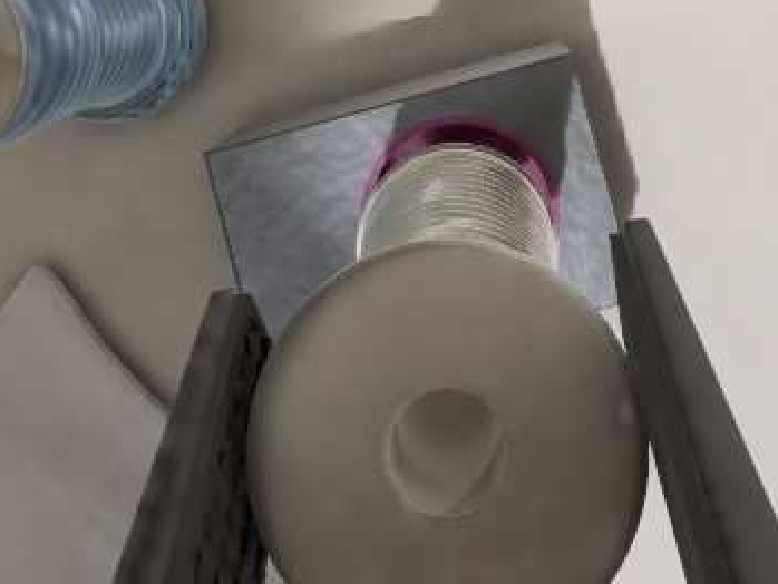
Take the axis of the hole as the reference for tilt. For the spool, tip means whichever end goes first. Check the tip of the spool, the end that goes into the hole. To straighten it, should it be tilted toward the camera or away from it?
Toward the camera
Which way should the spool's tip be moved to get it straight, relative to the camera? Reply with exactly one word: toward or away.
toward
